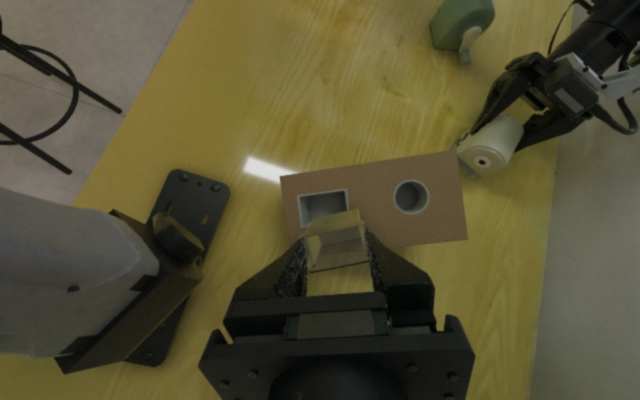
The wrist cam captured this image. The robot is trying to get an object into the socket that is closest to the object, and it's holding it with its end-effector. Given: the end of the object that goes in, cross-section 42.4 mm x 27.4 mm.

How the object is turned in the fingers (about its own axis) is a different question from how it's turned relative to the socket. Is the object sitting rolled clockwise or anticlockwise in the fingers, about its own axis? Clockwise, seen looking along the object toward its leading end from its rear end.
anticlockwise

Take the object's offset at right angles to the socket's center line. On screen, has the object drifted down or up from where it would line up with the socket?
Down

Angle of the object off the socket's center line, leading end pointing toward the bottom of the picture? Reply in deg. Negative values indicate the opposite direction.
-8

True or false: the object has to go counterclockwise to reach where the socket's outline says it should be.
False.

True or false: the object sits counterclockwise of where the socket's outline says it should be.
True.

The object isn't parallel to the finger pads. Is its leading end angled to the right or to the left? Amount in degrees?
1° right
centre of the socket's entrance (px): (323, 208)
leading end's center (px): (339, 227)
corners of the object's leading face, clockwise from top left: (313, 218), (358, 208), (365, 236), (321, 246)
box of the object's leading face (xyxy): [313, 208, 365, 246]
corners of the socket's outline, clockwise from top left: (299, 196), (344, 190), (348, 220), (303, 226)
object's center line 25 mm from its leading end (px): (337, 235)
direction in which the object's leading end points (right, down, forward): [0.12, -0.17, 0.98]
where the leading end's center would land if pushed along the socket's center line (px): (339, 226)
